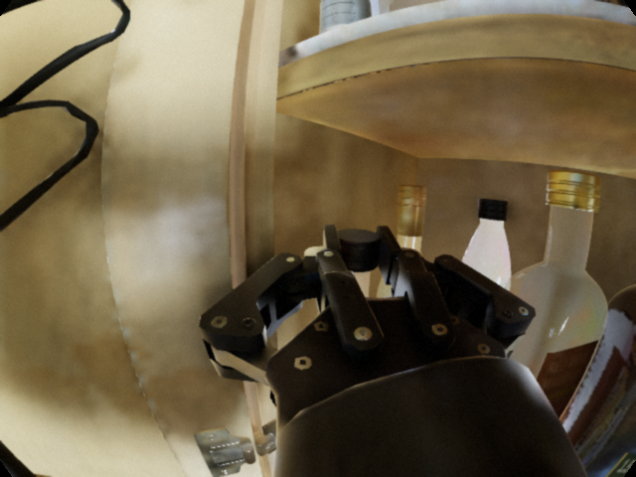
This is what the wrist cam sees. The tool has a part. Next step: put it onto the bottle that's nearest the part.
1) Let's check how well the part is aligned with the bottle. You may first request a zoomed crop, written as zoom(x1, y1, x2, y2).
zoom(300, 200, 400, 300)
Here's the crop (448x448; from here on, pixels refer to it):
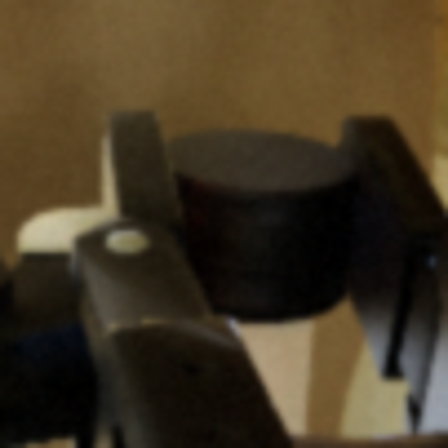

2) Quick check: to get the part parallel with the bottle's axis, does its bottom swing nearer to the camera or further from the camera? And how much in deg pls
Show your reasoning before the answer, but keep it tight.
If it were straight, the part would be seen about 74° from end-on
It's seen about 67° from end-on
Its top leans 74 - 67 = 7° nearer to the camera, so its bottom points further from the camera
Answer: nearer, 7°

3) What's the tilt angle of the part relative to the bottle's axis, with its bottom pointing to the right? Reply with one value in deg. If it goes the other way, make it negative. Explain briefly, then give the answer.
Bottom at (246, 281)
10 mm back along its center line: (251, 216)
If it were straight, that would be at (249, 214)
The difference has a component of 1.6 px to the right
At about 6.97 px/mm, that's 1.6 / 6.97 = 0.2 mm
Its top leans asin(0.2 / 10) = 1° that way, so its bottom points to the left
Answer: -1
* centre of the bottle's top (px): (229, 319)
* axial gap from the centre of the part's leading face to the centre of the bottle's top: 6.7 mm
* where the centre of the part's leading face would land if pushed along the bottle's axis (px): (243, 324)
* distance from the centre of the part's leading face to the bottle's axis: 3.3 mm
